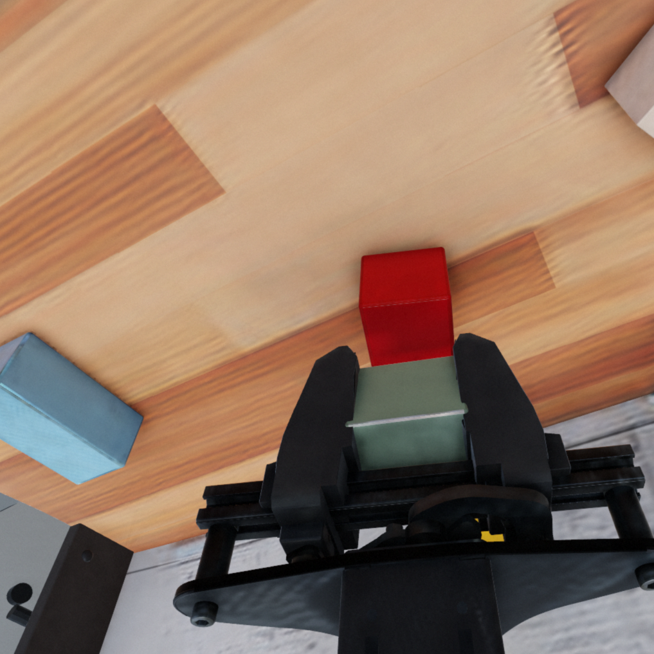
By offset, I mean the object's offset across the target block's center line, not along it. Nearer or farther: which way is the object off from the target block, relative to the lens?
Nearer
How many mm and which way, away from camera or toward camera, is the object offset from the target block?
2.0 mm toward the camera.
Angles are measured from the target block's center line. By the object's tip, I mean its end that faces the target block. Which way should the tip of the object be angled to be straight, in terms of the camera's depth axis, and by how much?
Toward the camera, 16°
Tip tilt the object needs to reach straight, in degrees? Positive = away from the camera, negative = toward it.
-16°
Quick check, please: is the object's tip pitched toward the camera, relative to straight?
No
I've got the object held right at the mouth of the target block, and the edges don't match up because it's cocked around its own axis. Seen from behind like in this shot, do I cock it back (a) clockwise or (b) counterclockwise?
a
